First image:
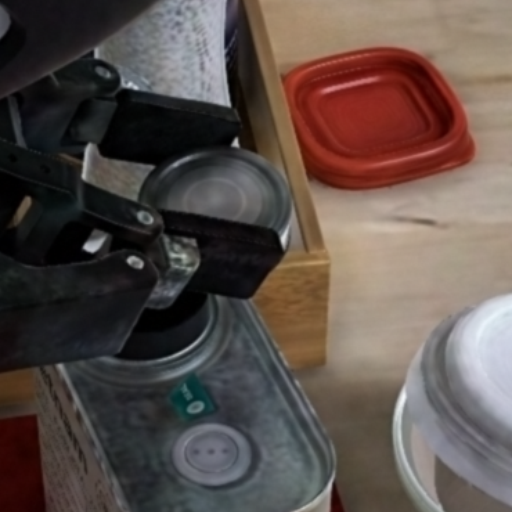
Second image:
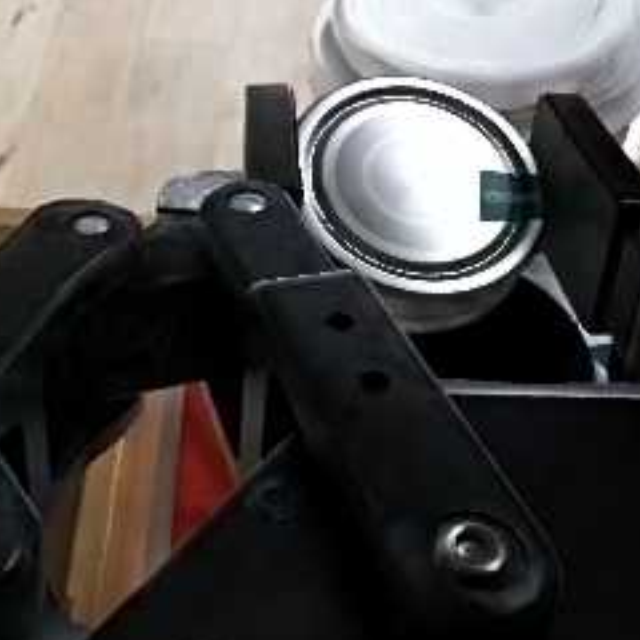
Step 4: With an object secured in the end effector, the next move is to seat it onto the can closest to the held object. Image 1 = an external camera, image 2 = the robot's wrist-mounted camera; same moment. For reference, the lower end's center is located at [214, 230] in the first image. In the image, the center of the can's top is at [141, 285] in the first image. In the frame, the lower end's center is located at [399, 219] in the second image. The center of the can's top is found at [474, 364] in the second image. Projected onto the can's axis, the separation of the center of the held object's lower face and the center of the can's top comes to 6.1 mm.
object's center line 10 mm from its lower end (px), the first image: [214, 208]
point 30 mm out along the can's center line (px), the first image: [138, 207]

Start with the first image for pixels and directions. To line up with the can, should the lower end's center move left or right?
left
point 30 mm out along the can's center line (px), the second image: [507, 267]
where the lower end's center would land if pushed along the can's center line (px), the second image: [395, 239]
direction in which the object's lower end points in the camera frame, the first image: [0.03, 0.60, 0.80]
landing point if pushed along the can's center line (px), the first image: [214, 246]

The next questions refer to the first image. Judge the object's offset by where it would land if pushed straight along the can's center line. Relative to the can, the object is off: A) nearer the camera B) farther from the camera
B
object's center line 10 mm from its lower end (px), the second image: [412, 187]

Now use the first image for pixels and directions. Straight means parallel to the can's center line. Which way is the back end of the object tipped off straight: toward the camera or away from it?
The back end is tipped toward the camera.
